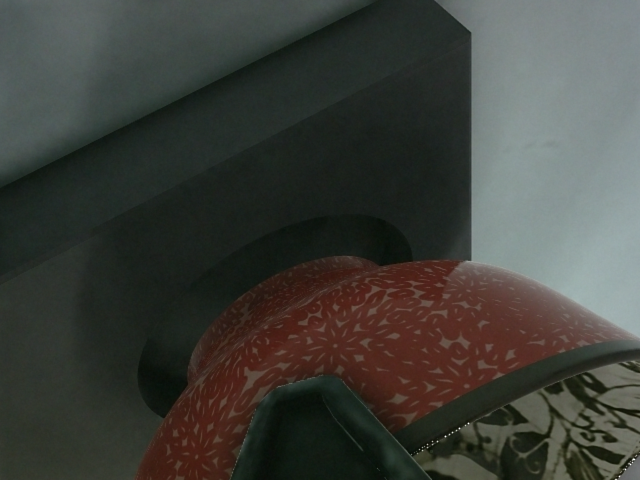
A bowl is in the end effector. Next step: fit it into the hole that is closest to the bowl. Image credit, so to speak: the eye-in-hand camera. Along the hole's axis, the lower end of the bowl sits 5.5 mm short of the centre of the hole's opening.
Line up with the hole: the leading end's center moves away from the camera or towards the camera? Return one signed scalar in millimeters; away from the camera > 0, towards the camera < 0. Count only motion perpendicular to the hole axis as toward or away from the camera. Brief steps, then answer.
Leading end at x=292, y=337, hole at x=284, y=329
Gap along the axis ≈ 5.5 mm
Pushed straight in, it lands at x=282, y=319
Its miss has a component of 9.2 px towards the camera
Scale that way ≈ 2.15 px/mm
Offset = 9.2 / 2.15 = 4.3 mm
Answer: 4.3
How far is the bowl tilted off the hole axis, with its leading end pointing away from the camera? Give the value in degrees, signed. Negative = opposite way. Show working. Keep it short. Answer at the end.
Leading end at x=292, y=337
10 mm back along its center line: x=312, y=369
If it were straight, that would be at x=312, y=369
The difference has a component of 0.2 px towards the camera
At about 2.02 px/mm, that's 0.2 / 2.02 = 0.1 mm
Its rear end leans asin(0.1 / 10) = 1° that way, so its leading end points away from the camera
Answer: 1
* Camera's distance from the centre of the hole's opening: 18.5 cm
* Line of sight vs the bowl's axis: 60°
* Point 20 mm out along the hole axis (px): x=324, y=393
